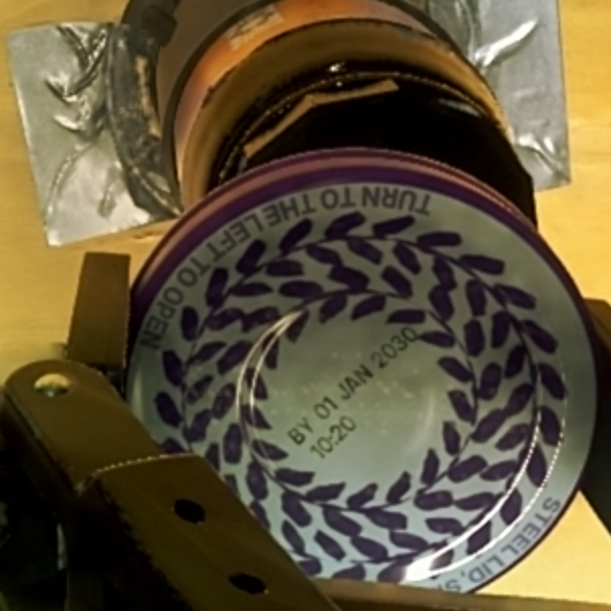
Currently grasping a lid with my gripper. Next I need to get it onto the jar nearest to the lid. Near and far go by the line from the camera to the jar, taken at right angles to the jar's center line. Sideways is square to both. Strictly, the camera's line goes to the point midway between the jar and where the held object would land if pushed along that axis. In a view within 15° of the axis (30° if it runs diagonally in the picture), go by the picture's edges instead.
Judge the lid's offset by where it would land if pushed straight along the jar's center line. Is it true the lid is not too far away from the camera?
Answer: Yes
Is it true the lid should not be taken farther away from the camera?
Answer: No
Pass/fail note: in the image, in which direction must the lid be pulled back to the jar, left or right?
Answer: Right
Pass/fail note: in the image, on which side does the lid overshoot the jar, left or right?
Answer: Left
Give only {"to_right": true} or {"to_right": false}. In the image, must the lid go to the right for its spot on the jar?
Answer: {"to_right": true}
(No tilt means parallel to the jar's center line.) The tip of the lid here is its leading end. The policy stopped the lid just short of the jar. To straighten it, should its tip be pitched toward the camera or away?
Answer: Its tip should be pitched toward the camera.
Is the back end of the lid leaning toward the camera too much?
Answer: Yes
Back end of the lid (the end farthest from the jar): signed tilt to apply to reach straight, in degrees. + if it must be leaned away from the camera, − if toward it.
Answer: 3.4°
